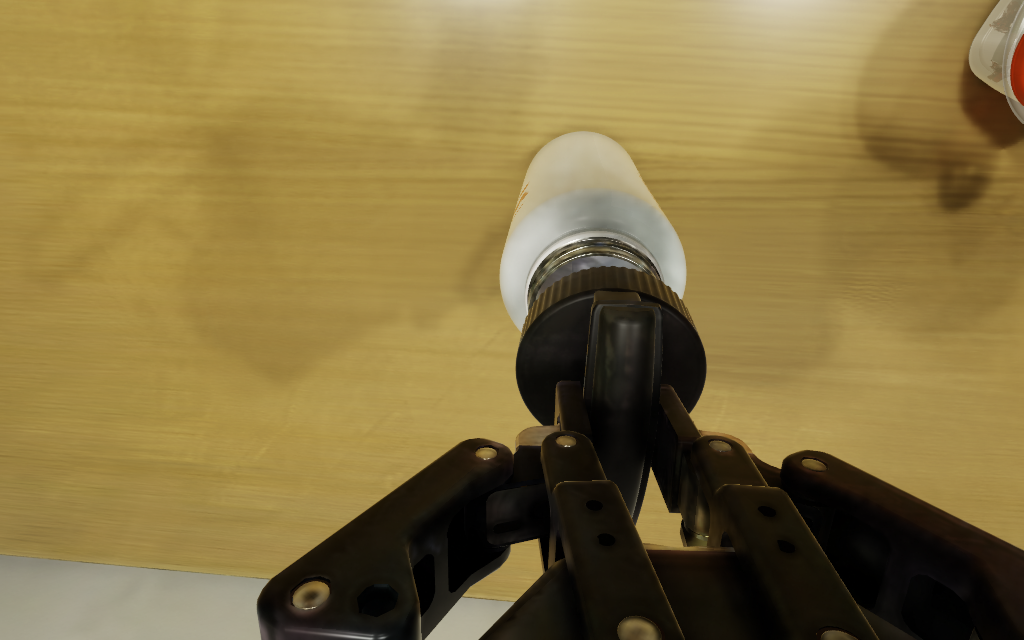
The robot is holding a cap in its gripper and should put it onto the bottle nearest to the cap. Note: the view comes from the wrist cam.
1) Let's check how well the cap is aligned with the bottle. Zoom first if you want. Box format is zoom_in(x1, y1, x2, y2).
zoom_in(420, 140, 770, 490)
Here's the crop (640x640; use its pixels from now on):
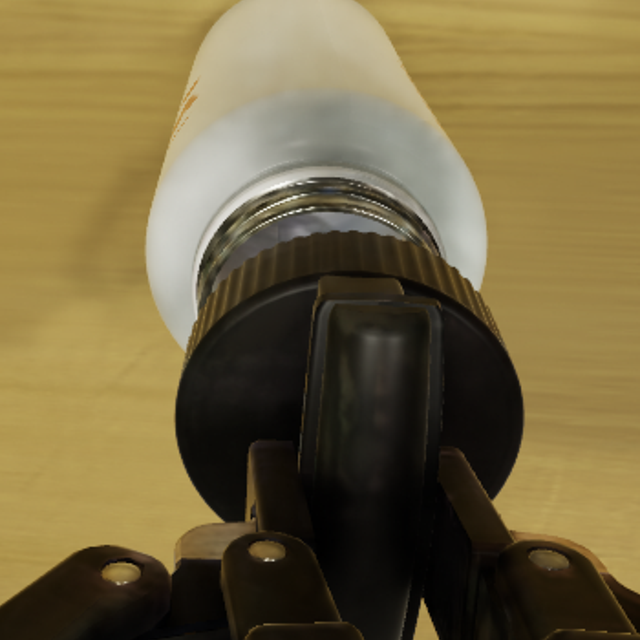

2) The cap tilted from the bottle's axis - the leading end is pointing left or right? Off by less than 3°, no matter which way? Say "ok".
ok

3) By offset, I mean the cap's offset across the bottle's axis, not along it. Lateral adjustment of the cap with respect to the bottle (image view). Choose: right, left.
Left

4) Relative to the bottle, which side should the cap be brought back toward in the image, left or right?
Left

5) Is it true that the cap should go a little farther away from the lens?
No

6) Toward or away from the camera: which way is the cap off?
Away from the camera

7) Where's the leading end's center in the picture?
[340, 375]

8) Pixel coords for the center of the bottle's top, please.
[322, 322]

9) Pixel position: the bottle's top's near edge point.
[307, 204]

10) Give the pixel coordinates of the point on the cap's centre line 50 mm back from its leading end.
[353, 519]

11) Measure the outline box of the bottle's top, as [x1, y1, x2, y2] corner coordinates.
[198, 204, 449, 428]

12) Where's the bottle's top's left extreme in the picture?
[198, 337]

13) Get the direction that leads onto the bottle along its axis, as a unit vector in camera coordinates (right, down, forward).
[0.09, -0.45, 0.89]

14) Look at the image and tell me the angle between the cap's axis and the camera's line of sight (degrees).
30°

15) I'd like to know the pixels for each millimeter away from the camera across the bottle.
3.8

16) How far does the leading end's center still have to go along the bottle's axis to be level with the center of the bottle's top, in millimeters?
20.5 mm

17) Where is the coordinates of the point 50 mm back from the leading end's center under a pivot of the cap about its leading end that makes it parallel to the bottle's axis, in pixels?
[360, 518]

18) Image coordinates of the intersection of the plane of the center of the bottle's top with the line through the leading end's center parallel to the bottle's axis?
[334, 332]
